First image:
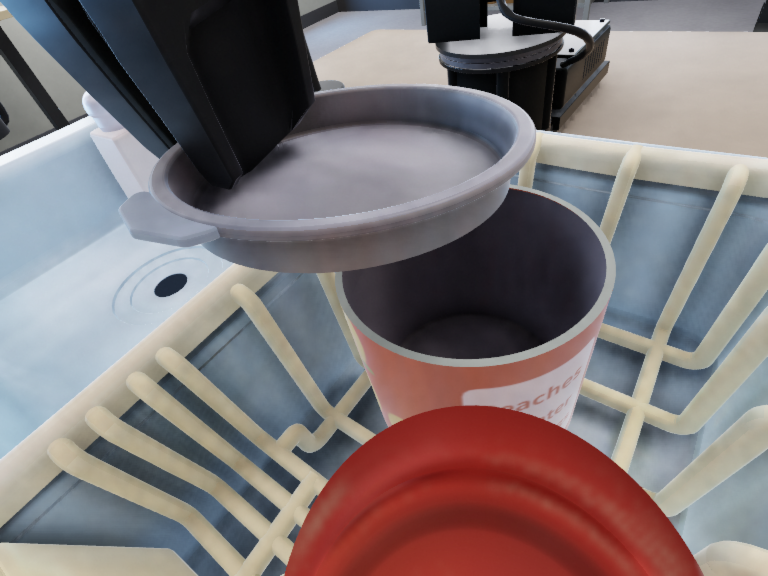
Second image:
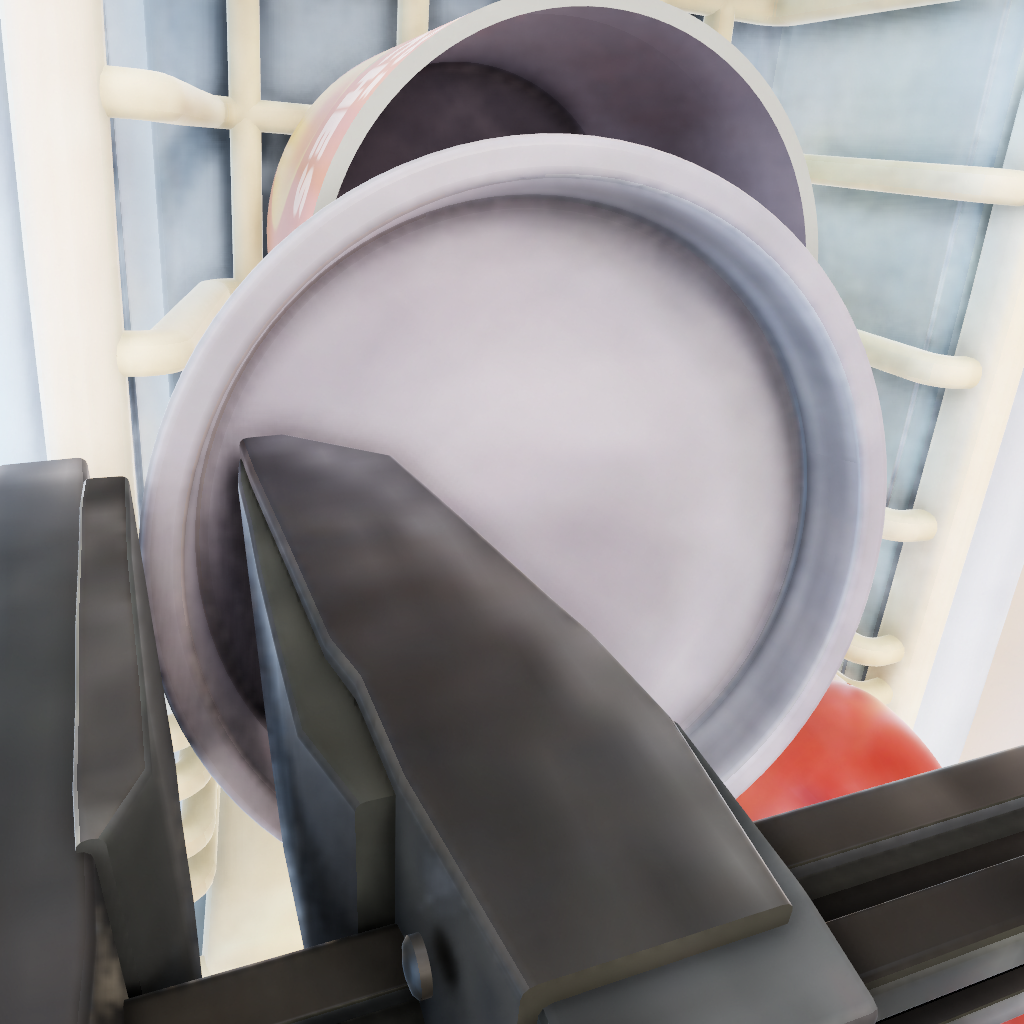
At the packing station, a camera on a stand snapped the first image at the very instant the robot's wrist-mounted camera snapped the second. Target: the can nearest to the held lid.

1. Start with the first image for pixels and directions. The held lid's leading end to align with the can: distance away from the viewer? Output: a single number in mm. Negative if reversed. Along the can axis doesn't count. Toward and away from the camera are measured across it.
4.1
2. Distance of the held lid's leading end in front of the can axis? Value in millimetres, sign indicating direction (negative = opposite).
4.1
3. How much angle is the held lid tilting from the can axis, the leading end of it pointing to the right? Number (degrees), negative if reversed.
-4
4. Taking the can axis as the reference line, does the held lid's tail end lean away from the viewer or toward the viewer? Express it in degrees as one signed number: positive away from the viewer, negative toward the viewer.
5
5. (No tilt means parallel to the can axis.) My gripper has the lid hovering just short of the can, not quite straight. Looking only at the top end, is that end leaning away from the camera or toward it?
Away from the camera.
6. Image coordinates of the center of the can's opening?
(465, 255)
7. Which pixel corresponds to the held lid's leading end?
(349, 179)
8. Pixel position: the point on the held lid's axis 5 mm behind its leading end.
(344, 153)
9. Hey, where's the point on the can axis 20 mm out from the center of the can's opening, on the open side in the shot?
(462, 180)
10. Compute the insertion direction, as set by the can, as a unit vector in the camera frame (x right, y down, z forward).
[0.17, 0.70, 0.69]
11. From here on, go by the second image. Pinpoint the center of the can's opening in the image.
(582, 300)
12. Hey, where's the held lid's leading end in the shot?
(528, 529)
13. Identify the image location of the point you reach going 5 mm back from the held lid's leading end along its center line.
(548, 545)
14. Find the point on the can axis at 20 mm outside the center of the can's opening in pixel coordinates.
(663, 335)
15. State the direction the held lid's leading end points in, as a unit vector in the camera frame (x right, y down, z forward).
[-0.33, -0.26, 0.91]
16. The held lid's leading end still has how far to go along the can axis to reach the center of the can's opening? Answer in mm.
26.8 mm
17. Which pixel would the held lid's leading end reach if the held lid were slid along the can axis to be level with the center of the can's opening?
(450, 440)
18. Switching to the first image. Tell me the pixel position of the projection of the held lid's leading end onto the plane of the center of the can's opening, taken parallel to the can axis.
(375, 280)
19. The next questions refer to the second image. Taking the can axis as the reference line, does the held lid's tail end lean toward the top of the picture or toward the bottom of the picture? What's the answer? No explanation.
up
